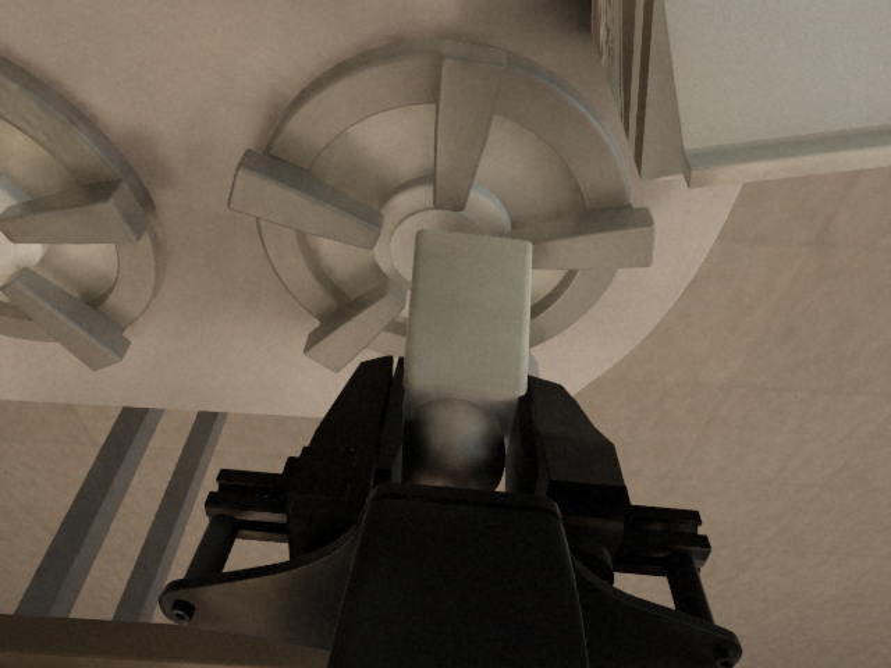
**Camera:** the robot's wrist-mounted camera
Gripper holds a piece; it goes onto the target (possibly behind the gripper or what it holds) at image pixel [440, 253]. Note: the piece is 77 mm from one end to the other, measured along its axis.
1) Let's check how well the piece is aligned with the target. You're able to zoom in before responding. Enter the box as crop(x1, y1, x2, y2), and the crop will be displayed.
crop(160, 50, 590, 480)
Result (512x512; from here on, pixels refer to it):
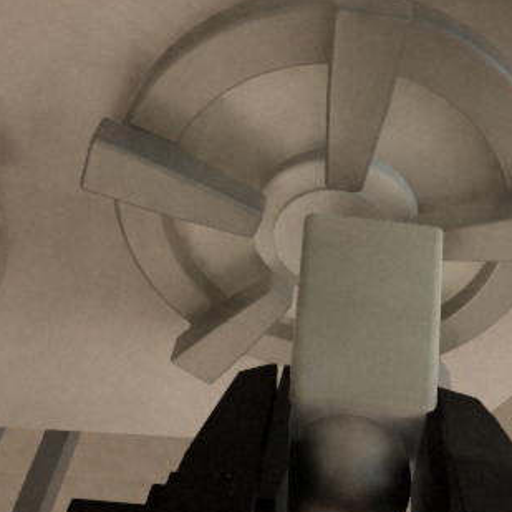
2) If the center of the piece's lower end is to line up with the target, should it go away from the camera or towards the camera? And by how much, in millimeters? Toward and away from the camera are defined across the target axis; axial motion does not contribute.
7.4 mm away
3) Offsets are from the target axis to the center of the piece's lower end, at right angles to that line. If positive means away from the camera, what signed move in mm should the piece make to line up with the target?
+7.4 mm
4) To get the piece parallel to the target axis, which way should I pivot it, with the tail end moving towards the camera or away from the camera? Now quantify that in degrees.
0°
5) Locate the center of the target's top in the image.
(333, 241)
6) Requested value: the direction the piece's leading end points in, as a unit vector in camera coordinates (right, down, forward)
[0.07, -0.72, 0.69]
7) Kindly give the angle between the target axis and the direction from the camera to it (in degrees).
38
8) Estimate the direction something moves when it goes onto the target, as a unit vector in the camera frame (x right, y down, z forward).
[0.05, -0.72, 0.69]
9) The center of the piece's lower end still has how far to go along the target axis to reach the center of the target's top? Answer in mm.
21.1 mm
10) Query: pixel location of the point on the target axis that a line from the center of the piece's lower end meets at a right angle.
(329, 290)
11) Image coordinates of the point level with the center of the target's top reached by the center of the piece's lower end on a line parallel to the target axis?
(368, 223)
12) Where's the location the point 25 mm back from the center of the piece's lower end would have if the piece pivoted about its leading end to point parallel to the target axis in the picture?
(364, 339)
